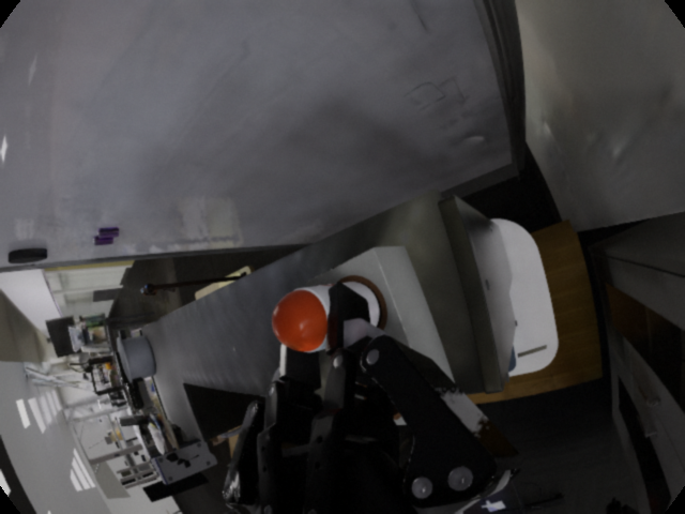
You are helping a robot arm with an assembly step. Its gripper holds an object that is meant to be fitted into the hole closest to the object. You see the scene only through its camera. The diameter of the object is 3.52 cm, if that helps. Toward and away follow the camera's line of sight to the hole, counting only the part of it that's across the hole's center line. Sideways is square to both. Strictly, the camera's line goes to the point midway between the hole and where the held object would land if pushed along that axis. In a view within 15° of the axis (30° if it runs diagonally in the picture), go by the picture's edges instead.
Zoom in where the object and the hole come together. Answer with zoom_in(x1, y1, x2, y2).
zoom_in(220, 190, 420, 390)
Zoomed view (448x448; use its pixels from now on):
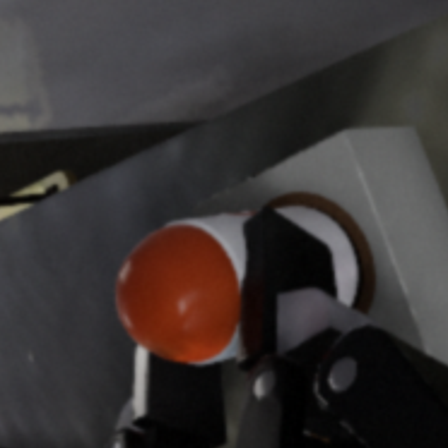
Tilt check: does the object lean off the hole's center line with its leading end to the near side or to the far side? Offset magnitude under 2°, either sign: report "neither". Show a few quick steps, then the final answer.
If it were straight, the object would be seen about 36° from end-on
It's seen about 33° from end-on
Its tail end leans 36 - 33 = 3° to the near side, so its leading end points to the far side
Final answer: Far side
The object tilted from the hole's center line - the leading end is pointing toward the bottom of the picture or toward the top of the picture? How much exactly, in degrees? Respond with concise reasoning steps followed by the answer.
Leading end at [303, 270]
50 mm back along its center line: [173, 295]
If it were straight, that would be at [171, 317]
The difference has a component of 19.6 px toward the top of the picture
At about 4.76 px/mm, that's 19.6 / 4.76 = 4.1 mm
Its tail end leans asin(4.1 / 50) = 5° that way, so its leading end points toward the bottom of the picture
Final answer: Down, 5°
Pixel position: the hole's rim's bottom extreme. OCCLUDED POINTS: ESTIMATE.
[327, 331]
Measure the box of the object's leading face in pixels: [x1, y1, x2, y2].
[251, 207, 360, 333]
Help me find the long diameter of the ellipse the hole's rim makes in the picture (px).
131 px
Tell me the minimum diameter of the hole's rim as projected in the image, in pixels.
107 px
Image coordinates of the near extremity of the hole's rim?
[357, 250]
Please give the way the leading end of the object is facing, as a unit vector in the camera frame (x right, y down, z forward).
[0.57, 0.05, 0.82]
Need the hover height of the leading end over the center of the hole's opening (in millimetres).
3.0 mm
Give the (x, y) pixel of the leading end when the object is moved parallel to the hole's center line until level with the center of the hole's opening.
[309, 268]
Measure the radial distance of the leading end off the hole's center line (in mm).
1.8 mm
